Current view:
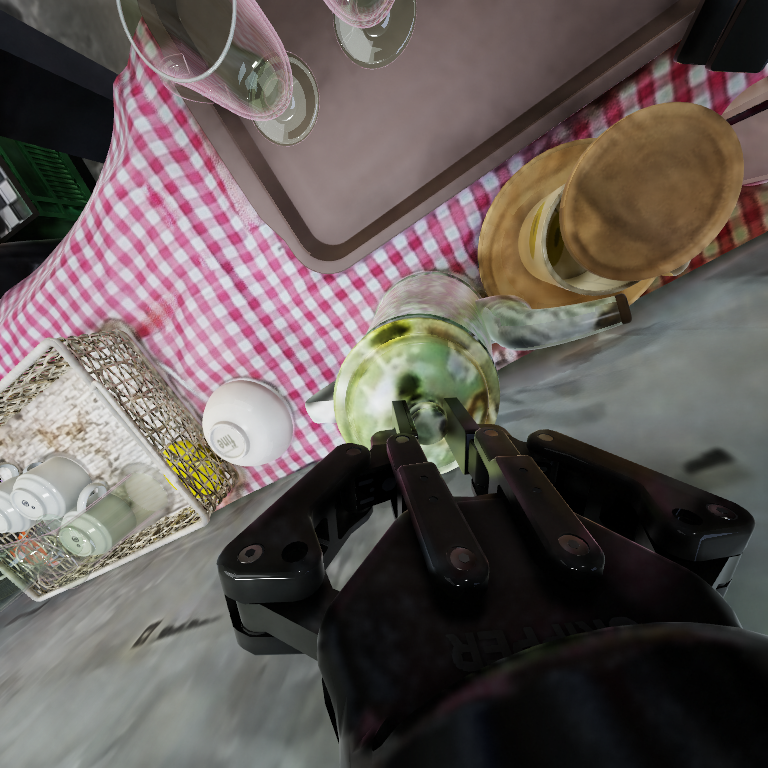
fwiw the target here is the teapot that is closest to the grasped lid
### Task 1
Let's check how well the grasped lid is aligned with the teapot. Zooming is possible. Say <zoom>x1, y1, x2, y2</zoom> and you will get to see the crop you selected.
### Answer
<zoom>330, 260, 620, 550</zoom>
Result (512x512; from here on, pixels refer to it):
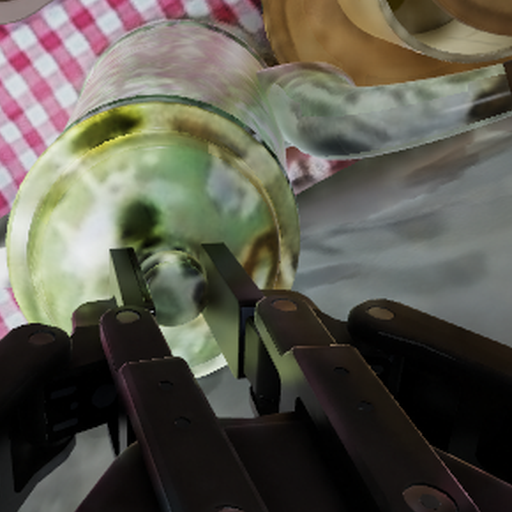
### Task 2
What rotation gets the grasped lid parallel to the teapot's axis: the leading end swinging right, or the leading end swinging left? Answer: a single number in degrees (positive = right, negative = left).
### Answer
13
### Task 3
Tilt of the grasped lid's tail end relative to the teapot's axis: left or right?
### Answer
right
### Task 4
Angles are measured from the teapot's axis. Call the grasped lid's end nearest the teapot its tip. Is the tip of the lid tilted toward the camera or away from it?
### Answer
away
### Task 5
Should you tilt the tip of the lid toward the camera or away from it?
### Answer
toward
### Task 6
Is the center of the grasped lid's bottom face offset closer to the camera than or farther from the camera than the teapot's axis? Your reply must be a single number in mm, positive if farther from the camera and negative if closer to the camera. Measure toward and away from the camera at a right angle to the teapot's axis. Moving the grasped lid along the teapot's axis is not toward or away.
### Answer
-0.3
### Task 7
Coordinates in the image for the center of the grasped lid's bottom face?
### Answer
(154, 252)
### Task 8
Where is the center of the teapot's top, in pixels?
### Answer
(157, 234)
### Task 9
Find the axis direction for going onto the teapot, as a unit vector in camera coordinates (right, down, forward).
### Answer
[0.17, -0.36, 0.92]
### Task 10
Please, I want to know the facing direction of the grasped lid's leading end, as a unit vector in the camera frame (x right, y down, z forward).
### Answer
[-0.07, -0.31, 0.95]
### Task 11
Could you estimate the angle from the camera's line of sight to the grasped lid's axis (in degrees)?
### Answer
23 degrees
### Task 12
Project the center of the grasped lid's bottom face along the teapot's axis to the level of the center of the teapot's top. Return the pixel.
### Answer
(157, 234)
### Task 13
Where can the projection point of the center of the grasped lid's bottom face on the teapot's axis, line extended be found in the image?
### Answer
(154, 252)
